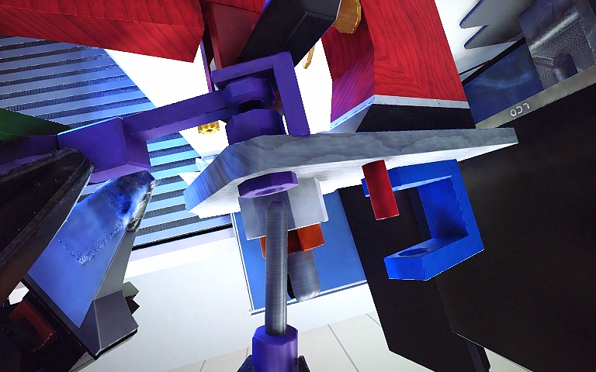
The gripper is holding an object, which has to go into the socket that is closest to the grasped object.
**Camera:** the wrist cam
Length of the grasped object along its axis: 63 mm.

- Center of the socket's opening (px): (269, 191)
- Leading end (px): (277, 200)
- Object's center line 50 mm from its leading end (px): (275, 358)
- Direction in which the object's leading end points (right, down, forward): [0.01, -1.00, 0.04]
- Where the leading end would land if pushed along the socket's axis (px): (274, 190)
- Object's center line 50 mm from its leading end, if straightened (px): (313, 361)

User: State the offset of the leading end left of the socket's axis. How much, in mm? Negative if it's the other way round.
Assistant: -1.6

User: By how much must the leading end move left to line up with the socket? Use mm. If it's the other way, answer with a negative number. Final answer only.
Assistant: +1.6

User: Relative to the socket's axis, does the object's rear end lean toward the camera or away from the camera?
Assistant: Away

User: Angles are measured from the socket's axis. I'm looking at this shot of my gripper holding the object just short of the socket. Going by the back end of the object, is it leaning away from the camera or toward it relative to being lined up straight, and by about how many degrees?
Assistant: Away from the camera, 6.0°

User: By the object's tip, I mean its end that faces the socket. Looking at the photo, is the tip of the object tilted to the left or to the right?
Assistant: To the right.

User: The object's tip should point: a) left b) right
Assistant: a
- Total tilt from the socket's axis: 14.7°
